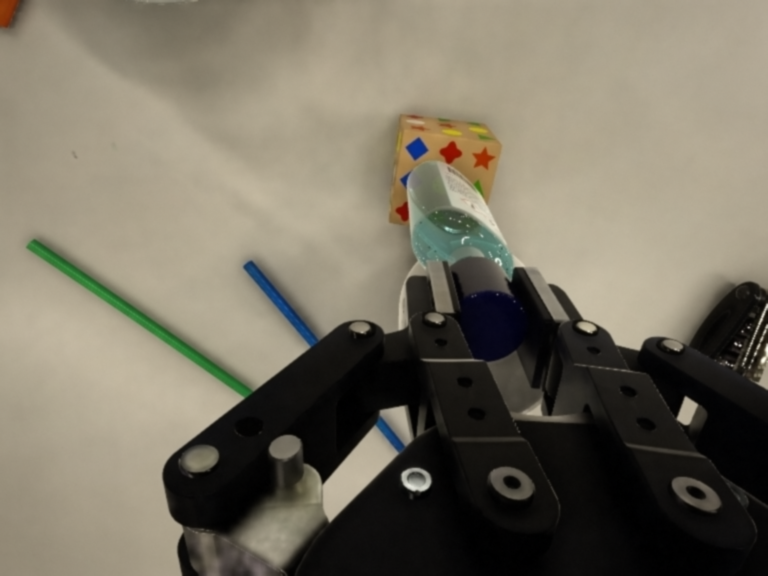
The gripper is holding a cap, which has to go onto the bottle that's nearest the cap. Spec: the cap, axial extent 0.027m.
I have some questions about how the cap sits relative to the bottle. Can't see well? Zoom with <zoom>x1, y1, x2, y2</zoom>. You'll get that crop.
<zoom>410, 180, 600, 370</zoom>
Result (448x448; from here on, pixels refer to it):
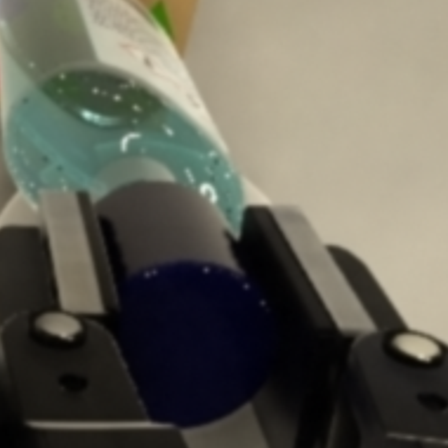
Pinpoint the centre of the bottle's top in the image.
(133, 198)
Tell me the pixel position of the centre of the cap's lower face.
(149, 255)
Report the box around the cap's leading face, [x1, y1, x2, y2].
[66, 179, 232, 327]
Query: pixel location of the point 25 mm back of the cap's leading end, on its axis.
(180, 345)
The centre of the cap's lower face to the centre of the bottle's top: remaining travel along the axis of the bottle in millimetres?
32.3 mm
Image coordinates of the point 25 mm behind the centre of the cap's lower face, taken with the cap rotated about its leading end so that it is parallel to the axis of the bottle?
(177, 346)
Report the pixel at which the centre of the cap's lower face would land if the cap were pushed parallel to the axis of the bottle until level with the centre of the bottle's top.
(121, 168)
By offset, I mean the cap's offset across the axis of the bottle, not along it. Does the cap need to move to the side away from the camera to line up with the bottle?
Yes
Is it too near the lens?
Yes
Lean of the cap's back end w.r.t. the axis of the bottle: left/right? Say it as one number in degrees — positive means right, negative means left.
1
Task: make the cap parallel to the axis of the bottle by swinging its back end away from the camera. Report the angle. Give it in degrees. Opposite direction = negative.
0
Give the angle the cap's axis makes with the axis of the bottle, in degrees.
1°
